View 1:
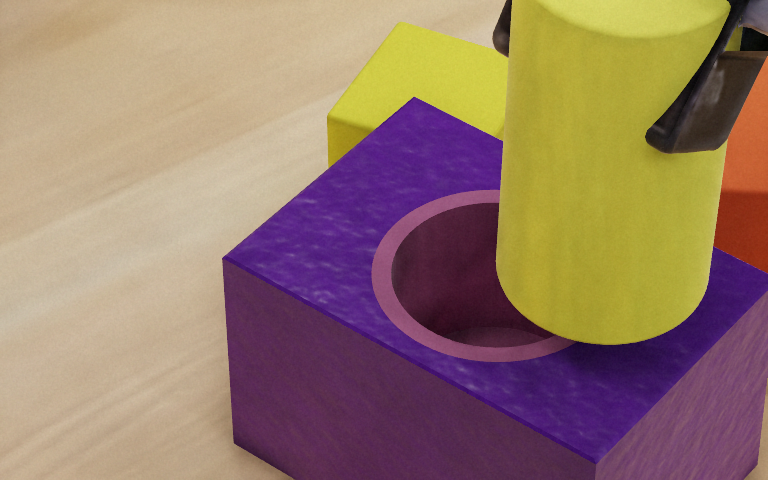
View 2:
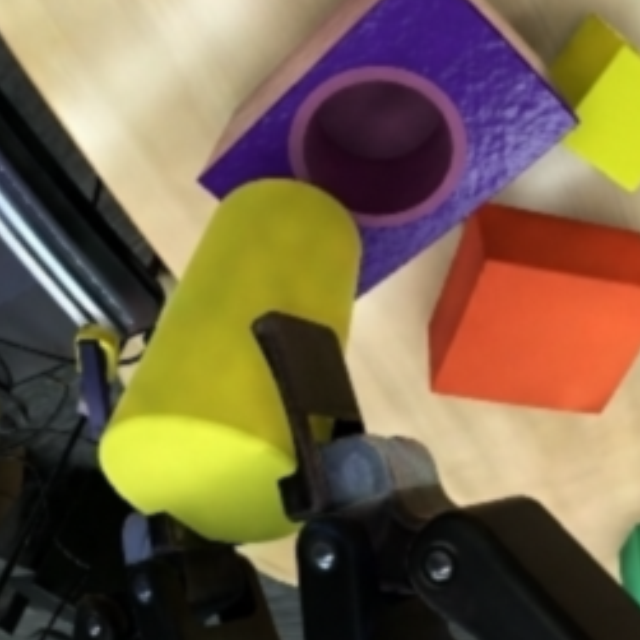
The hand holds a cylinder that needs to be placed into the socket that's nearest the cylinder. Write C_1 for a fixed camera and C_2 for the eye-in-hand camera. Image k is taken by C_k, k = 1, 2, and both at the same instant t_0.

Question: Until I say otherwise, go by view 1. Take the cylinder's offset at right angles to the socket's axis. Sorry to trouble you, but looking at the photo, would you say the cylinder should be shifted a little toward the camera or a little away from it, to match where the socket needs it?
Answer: away
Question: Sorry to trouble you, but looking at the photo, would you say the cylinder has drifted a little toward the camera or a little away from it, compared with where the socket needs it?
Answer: toward
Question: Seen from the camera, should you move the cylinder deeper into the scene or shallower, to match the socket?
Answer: Deeper
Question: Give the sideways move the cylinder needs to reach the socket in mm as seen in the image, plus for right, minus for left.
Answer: -20 mm
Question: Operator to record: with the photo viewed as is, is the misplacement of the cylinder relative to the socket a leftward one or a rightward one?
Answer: Rightward
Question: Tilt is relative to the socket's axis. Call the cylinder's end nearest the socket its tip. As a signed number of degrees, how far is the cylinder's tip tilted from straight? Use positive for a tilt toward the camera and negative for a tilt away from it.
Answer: -2°
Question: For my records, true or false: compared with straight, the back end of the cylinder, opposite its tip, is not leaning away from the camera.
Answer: True
